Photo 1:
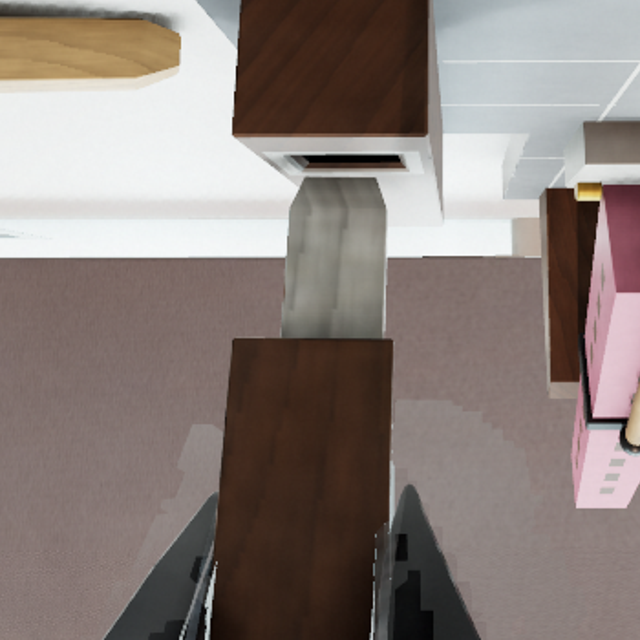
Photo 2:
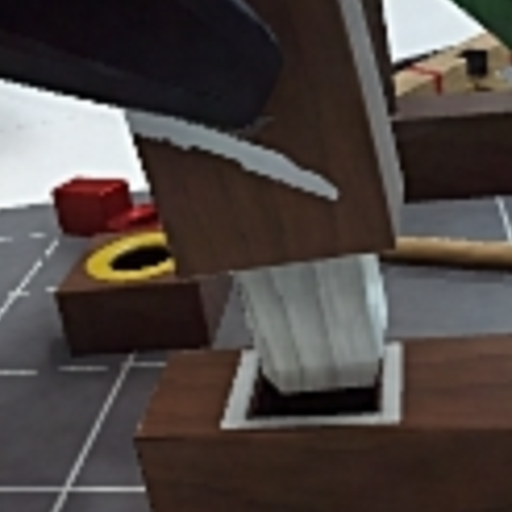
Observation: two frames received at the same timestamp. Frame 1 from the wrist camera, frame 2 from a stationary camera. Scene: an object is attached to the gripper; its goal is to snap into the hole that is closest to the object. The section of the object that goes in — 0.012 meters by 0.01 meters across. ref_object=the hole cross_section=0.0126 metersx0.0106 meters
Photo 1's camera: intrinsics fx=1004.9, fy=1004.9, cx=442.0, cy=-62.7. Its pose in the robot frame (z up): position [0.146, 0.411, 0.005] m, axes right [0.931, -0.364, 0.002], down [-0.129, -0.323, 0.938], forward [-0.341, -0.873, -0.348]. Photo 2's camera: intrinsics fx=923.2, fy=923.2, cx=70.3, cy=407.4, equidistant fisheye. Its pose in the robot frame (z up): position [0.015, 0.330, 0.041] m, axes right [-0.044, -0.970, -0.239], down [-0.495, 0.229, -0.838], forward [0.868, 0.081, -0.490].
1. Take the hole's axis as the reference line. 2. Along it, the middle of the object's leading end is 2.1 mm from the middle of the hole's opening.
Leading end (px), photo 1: (342, 186)
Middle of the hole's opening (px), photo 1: (349, 163)
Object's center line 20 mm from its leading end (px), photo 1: (332, 388)
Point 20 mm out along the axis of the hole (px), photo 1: (343, 365)
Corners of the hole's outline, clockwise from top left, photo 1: (286, 155), (398, 154), (405, 171), (305, 172)
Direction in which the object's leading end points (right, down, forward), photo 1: [0.01, -0.90, 0.43]
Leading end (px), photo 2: (332, 369)
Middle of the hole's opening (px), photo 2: (316, 383)
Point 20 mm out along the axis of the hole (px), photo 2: (290, 204)
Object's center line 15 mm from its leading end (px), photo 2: (301, 235)
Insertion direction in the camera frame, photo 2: [0.24, 0.84, 0.49]
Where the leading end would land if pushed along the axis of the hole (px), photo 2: (334, 387)
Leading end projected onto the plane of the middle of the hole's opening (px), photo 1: (343, 166)
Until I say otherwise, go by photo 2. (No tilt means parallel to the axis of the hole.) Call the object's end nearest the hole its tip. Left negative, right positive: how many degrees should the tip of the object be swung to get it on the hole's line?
-5.3°
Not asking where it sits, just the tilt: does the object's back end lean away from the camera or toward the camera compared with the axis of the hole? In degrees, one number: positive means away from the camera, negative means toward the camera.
0.3
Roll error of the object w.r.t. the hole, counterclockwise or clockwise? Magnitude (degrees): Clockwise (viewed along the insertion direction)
3.5° clockwise
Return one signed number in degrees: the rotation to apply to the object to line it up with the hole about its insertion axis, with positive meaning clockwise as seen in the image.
-3.5
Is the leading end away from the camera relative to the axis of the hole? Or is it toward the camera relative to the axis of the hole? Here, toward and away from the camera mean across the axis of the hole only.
Toward
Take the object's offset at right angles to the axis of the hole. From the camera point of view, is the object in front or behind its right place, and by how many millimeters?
In front, 1 mm
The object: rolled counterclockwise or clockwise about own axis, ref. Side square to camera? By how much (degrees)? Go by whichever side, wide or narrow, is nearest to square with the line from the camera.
13.6° clockwise
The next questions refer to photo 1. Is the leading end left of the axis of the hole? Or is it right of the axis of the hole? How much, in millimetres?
1 mm left
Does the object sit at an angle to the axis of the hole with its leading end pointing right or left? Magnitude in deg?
1.0° right
